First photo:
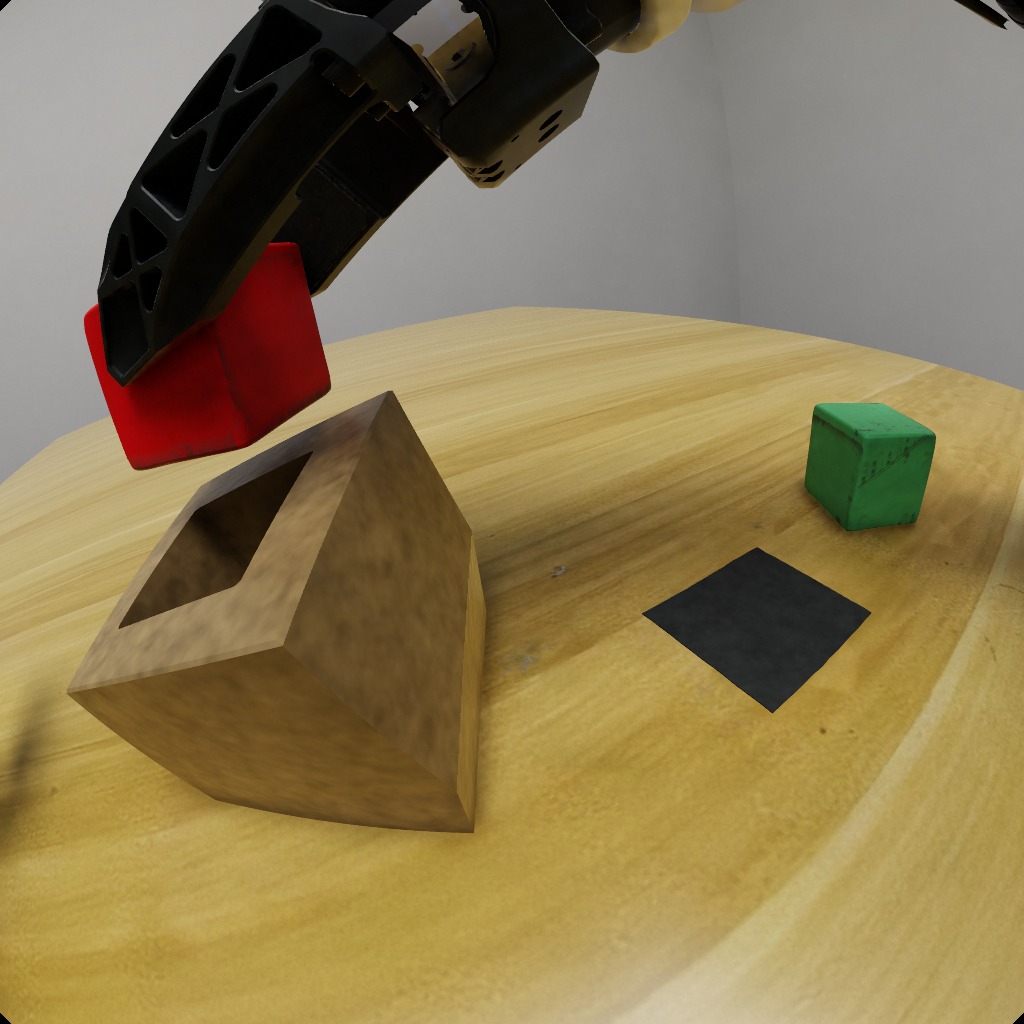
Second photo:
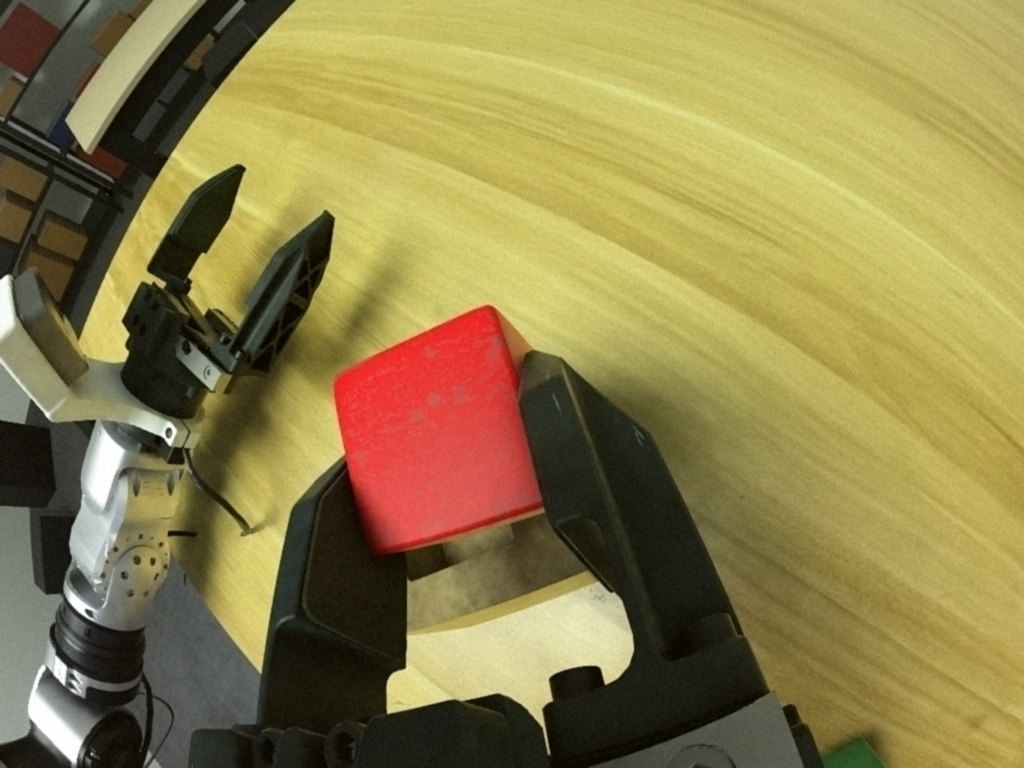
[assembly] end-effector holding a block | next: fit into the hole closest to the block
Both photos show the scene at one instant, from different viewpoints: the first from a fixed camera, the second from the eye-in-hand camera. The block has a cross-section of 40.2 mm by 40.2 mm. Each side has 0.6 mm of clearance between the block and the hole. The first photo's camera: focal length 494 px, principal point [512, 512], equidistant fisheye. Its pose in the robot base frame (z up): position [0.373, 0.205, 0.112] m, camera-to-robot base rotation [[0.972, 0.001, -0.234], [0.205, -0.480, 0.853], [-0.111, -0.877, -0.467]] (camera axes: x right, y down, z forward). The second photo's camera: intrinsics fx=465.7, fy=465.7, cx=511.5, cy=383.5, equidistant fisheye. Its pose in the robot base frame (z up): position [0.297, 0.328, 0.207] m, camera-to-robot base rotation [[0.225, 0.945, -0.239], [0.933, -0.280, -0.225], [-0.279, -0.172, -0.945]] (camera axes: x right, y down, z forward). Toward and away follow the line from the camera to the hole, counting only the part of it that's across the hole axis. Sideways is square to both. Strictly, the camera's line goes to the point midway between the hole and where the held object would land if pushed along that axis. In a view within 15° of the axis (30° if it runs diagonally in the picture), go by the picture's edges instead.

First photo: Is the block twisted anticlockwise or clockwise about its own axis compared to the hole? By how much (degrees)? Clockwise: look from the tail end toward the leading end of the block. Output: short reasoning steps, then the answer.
Across its leading end, its midline runs from [181, 442] to [298, 415]
Matched to the hole, that would run from [176, 445] to [302, 412]
So it's rolled about 6° clockwise
Answer: Clockwise, 6°
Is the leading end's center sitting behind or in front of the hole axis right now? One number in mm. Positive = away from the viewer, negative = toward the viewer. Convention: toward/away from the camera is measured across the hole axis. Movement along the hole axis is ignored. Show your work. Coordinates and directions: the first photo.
The first photo: leading end at [233, 429], hole at [211, 537]
The second photo: leading end at [496, 449], hole at [441, 501]
Let g be the gap along the axis, d the offset away from the first photo's camera, and s the offset to the right in the first photo
s ≈ 18.8 mm
In the first photo it looks 16.4 mm out along the axis: 0.96 g + 0.28 d - 0.03 s = 16.4
In the second photo it looks -16.6 mm across the axis (down is positive): -0.97 d + 0.26 s = -16.6
Solving: g = 11.2 mm, d = 22.2 mm
Answer: 22.2
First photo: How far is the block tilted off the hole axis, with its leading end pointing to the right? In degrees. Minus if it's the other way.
-15
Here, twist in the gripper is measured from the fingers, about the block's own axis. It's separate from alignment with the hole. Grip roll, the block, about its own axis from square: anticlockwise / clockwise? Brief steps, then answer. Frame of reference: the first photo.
Across its leading end, its midline runs from [181, 442] to [298, 415]
Square in the fingers, that would run from [177, 445] to [302, 412]
So it's rolled about 5° clockwise
Answer: Clockwise
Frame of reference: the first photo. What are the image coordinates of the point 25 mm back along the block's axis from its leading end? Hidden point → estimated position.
[204, 331]
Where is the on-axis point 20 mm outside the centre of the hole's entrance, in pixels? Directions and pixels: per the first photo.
[152, 461]
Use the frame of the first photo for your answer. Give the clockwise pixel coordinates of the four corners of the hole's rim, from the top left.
[196, 509], [314, 449], [238, 584], [116, 630]
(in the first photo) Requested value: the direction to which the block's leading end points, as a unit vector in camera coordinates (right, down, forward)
[0.16, 0.87, 0.47]
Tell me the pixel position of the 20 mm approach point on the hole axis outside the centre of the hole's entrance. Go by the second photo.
[397, 491]
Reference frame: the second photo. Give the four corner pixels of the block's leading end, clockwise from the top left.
[414, 406], [541, 354], [591, 496], [451, 541]
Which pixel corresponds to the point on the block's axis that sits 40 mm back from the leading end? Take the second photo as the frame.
[425, 431]
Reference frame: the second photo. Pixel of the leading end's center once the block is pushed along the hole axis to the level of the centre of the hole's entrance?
[516, 457]
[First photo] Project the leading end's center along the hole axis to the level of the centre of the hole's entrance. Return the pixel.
[258, 465]
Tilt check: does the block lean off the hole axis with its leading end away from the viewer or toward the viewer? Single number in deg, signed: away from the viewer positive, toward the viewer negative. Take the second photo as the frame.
14
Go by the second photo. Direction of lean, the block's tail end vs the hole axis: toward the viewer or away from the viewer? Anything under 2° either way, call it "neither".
Toward
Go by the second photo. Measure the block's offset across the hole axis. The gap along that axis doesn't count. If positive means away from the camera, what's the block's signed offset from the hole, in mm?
-22.2 mm
